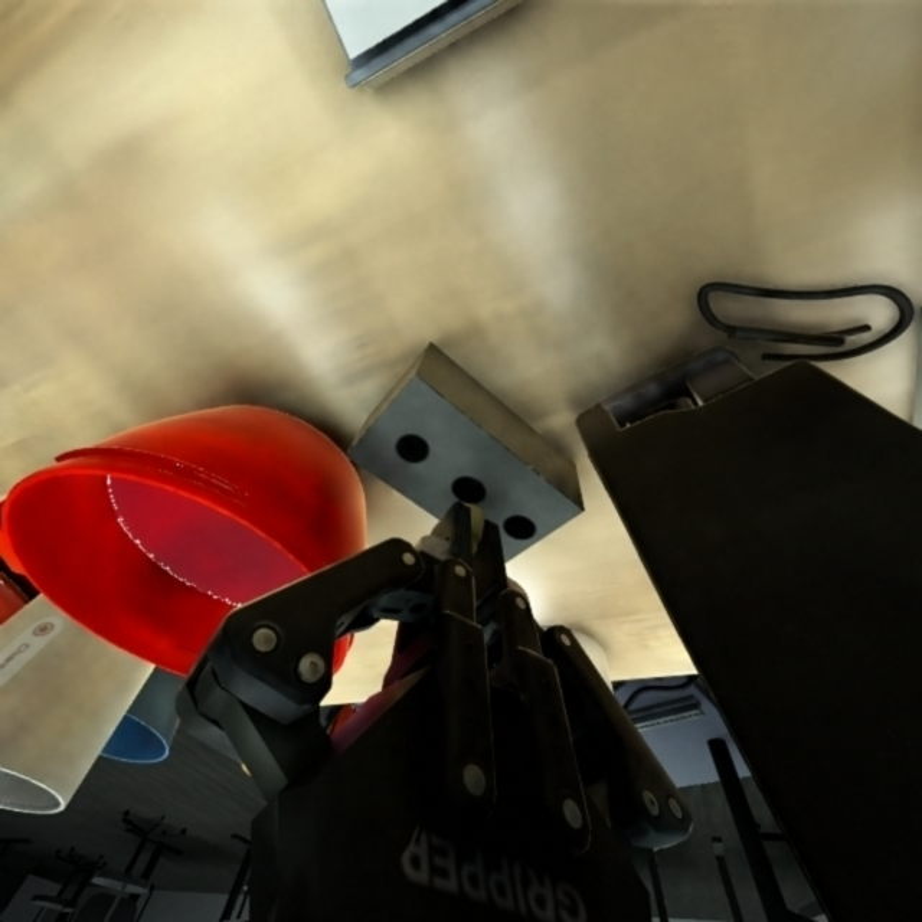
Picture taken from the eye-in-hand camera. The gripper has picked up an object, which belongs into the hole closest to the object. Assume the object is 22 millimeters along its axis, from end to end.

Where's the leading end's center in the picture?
(470, 512)

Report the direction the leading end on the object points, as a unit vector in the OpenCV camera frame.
[0.19, -0.67, 0.72]

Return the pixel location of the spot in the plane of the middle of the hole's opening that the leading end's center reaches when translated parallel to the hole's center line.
(472, 503)

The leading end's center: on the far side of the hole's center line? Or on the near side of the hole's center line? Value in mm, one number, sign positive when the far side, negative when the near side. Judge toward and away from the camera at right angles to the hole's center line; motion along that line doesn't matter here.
7

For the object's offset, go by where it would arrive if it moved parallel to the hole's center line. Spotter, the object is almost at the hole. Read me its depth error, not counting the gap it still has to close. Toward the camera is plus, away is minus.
-7 mm

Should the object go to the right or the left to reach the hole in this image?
The left

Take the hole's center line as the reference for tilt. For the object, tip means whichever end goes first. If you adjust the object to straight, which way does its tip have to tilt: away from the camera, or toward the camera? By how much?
Away from the camera, 8.2 degrees

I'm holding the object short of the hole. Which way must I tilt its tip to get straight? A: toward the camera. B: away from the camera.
B
